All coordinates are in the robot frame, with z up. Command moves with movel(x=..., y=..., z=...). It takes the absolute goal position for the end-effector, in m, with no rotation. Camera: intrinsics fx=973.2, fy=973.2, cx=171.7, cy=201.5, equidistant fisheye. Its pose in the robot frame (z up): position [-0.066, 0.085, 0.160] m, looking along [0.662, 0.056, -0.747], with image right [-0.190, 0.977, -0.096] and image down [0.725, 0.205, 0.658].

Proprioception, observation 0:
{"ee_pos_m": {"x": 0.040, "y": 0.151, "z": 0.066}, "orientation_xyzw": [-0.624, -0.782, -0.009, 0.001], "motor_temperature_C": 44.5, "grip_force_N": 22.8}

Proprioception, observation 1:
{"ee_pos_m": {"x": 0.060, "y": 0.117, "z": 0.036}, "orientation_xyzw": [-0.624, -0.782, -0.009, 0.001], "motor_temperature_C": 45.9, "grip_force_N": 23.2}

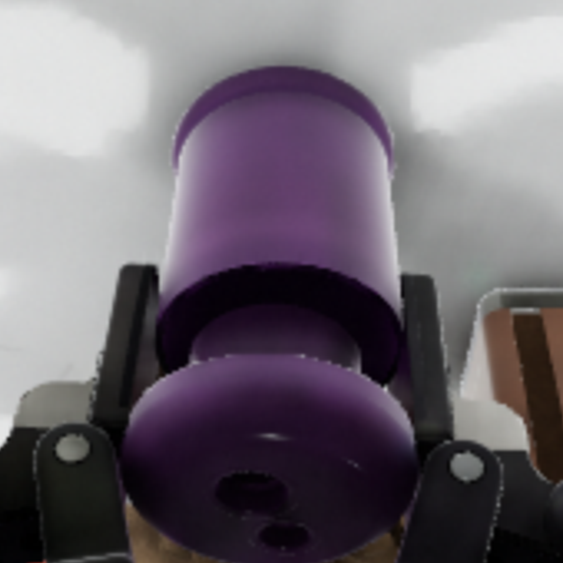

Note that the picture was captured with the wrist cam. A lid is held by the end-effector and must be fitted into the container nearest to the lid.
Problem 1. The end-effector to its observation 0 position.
movel(x=0.040, y=0.151, z=0.066)
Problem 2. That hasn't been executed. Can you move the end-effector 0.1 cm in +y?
movel(x=0.060, y=0.118, z=0.036)
